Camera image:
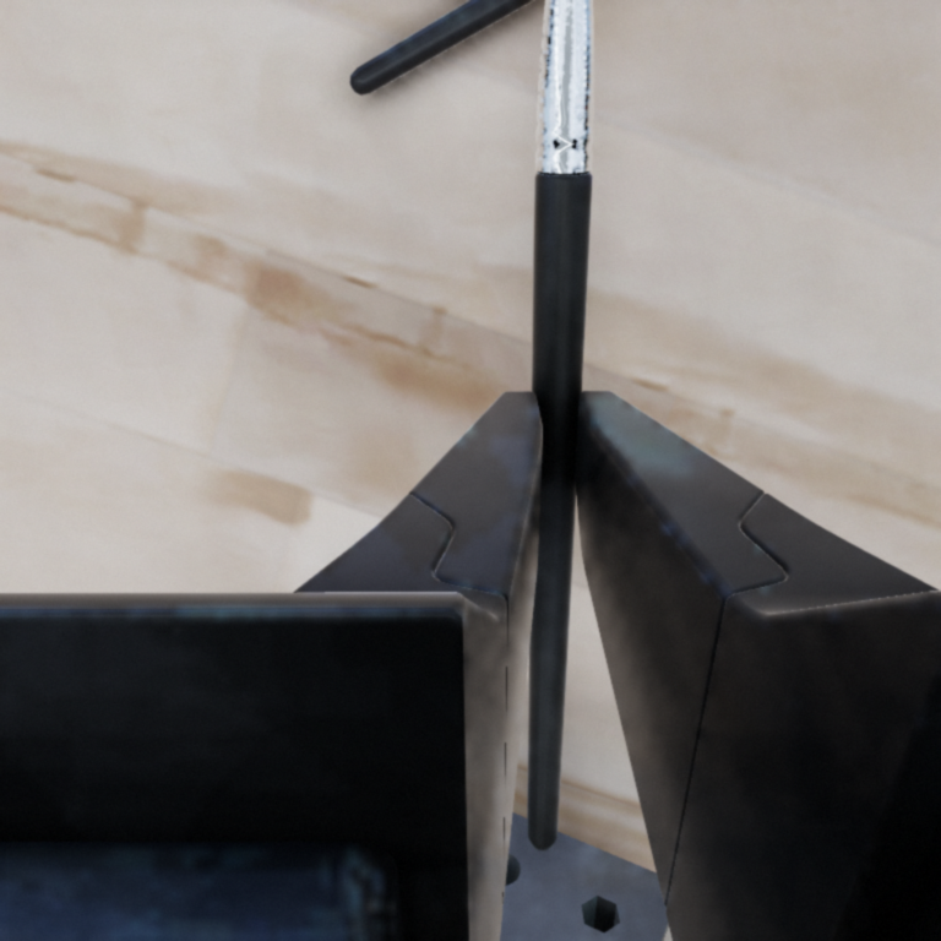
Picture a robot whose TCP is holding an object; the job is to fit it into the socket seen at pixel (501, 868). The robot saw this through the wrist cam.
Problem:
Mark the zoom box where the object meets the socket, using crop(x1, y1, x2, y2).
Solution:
crop(380, 661, 660, 941)
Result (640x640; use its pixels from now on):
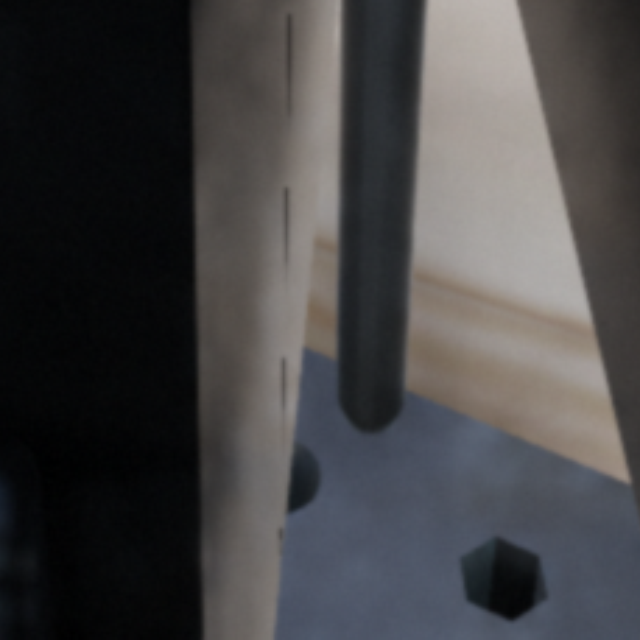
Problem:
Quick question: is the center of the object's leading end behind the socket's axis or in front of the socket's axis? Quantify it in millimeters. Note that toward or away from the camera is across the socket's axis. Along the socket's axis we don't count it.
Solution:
0.2 mm in front
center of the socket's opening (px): [276, 474]
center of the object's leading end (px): [370, 419]
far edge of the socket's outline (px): [279, 436]
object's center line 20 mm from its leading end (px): [376, 212]
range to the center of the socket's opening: 16.0 cm
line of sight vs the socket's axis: 38.2 degrees
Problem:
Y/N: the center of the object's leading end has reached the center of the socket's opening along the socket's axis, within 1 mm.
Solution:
no
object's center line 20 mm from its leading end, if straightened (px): [381, 213]
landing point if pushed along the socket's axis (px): [366, 484]
